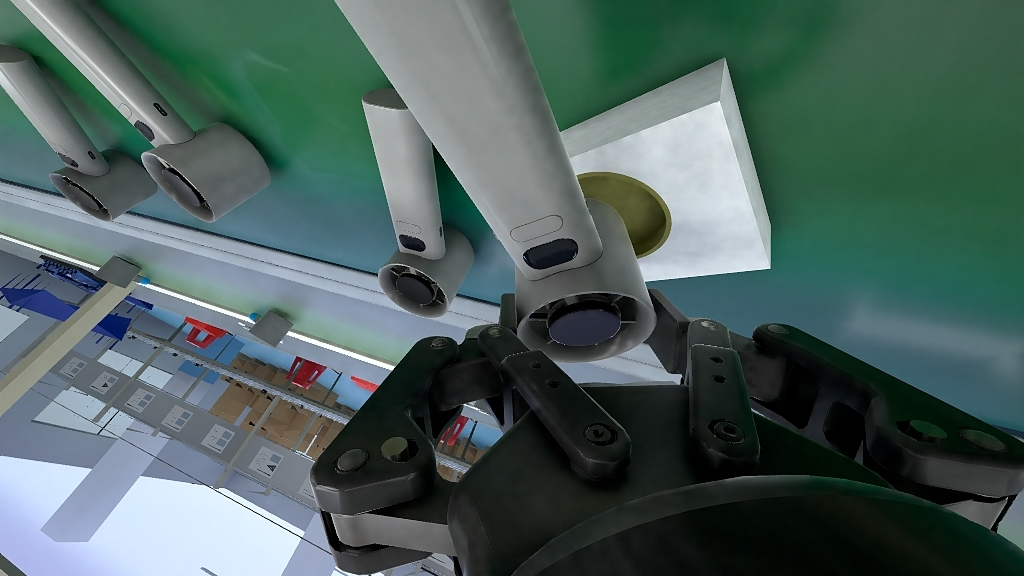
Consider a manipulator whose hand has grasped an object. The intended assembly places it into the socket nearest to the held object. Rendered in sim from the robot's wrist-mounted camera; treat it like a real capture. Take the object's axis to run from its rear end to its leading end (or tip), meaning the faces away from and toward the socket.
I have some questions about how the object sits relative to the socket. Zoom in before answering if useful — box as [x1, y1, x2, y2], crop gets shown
[430, 160, 680, 410]
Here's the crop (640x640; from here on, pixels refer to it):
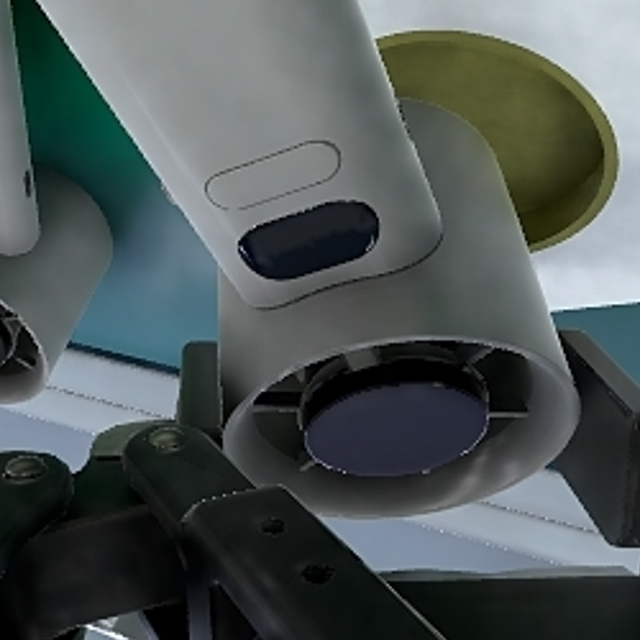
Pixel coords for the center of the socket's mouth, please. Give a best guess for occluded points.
(449, 158)
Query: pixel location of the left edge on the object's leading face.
(217, 199)
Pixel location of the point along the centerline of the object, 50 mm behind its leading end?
(393, 421)
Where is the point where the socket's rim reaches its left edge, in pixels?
(311, 117)
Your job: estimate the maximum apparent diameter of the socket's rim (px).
297 px
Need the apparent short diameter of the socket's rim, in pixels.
206 px
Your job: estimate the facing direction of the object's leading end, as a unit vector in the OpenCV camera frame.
[-0.03, -0.79, 0.61]
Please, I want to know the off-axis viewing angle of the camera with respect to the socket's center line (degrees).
47°
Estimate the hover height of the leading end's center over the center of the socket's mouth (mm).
15 mm
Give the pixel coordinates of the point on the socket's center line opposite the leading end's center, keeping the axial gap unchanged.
(432, 213)
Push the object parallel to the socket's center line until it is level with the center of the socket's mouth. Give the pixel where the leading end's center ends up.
(375, 151)
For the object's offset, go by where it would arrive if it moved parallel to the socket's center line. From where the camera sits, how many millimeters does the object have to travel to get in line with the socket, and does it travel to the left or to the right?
14 mm, to the right
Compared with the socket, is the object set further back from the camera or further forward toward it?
Further back
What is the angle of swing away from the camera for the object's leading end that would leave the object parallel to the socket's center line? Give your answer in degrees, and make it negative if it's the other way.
-7
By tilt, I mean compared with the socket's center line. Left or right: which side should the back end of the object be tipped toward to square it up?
Left
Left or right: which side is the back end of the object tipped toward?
Right
